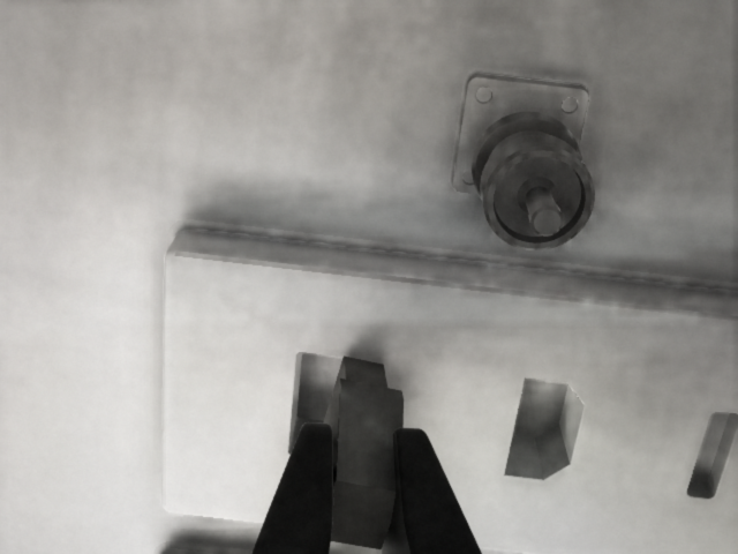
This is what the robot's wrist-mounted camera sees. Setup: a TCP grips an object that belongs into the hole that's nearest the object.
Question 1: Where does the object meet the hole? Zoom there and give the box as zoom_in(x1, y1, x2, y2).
zoom_in(220, 310, 460, 550)
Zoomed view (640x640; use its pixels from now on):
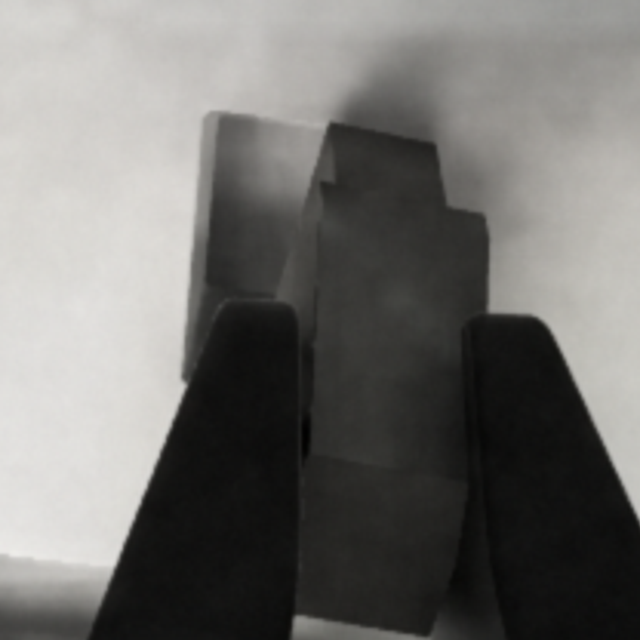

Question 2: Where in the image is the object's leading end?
(341, 264)

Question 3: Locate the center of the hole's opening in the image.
(255, 258)

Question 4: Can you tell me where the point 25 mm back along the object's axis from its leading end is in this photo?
(368, 537)

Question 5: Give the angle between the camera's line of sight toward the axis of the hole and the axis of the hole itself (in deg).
34 deg

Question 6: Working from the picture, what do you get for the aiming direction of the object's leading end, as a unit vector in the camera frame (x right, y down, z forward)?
[-0.08, -0.41, 0.91]

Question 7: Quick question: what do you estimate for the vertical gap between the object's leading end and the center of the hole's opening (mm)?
1.1 mm

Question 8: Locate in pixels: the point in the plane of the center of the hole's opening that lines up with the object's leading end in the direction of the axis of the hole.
(342, 254)

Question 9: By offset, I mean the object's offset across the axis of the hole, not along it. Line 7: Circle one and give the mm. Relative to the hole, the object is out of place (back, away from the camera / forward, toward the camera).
Forward, toward the camera, 1.2 mm

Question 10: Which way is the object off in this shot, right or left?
It's off to the right.

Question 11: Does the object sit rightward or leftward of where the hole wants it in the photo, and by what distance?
Rightward, 5.2 mm

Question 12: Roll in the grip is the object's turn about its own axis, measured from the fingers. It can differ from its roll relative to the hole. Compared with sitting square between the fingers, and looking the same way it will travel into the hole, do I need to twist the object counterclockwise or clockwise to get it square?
counterclockwise

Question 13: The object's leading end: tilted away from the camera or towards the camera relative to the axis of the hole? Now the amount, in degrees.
away, 2 deg

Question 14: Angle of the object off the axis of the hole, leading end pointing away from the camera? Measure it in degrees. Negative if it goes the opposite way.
2

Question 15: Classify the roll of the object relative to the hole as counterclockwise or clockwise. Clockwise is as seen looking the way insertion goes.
clockwise

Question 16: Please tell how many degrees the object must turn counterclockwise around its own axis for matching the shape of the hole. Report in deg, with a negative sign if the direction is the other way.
10

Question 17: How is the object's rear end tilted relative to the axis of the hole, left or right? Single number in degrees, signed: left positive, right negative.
-7
